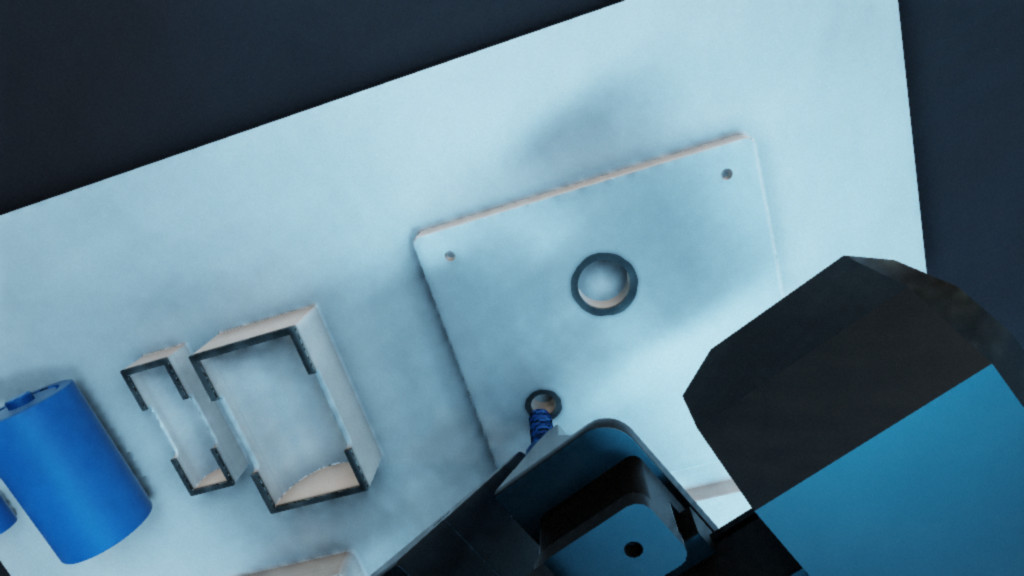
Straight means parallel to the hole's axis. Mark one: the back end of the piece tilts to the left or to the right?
right

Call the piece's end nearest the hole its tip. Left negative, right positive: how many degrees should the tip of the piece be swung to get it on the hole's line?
4°

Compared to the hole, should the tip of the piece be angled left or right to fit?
Right.

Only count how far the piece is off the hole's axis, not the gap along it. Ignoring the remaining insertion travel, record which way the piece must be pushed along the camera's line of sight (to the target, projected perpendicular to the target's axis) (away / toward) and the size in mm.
Toward, 2 mm

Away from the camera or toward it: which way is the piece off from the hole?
away

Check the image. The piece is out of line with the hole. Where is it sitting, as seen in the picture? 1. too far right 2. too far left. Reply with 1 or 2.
2

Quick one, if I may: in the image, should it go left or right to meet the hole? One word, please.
right
